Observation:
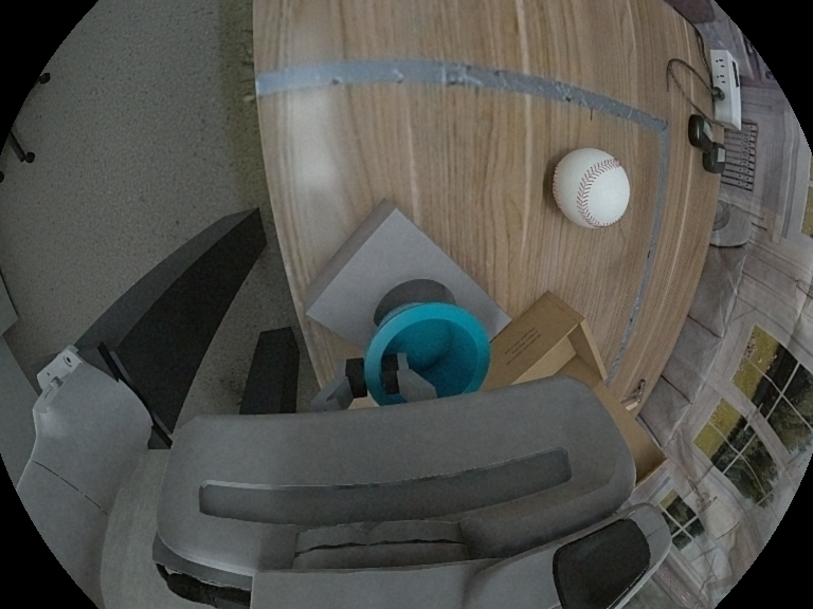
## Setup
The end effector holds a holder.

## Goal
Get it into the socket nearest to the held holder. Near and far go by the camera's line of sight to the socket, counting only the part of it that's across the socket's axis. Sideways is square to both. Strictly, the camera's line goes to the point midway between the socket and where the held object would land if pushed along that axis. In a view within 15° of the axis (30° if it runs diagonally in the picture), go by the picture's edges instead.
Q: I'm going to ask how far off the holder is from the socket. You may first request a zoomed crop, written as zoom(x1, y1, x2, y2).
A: zoom(290, 230, 500, 440)
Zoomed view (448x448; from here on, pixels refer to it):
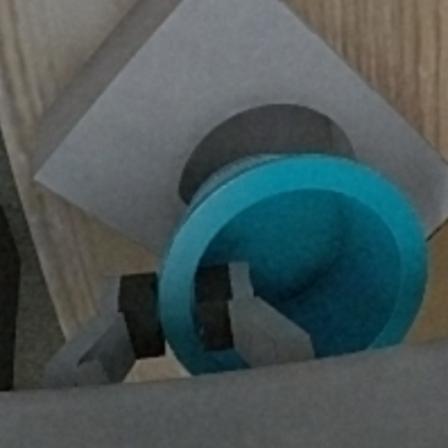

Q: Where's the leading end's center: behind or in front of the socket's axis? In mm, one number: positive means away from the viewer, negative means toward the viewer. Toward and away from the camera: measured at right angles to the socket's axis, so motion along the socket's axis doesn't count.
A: 1.4

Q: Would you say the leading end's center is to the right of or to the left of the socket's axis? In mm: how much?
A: left, 8.3 mm

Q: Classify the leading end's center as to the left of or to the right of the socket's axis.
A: left

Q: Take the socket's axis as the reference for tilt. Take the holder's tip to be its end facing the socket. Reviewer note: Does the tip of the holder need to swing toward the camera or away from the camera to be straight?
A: The tip needs to swing 13° toward the camera.

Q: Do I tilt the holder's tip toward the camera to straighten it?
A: Yes.
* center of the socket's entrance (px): [270, 189]
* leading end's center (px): [265, 234]
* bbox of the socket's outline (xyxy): [178, 104, 357, 263]
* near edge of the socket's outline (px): [235, 114]
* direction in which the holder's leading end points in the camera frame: [-0.20, -0.26, 0.94]
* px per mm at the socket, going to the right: 2.9
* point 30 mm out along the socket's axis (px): [296, 238]
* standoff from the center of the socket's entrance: 19.5 mm
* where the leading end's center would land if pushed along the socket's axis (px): [250, 202]
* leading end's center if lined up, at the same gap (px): [286, 220]
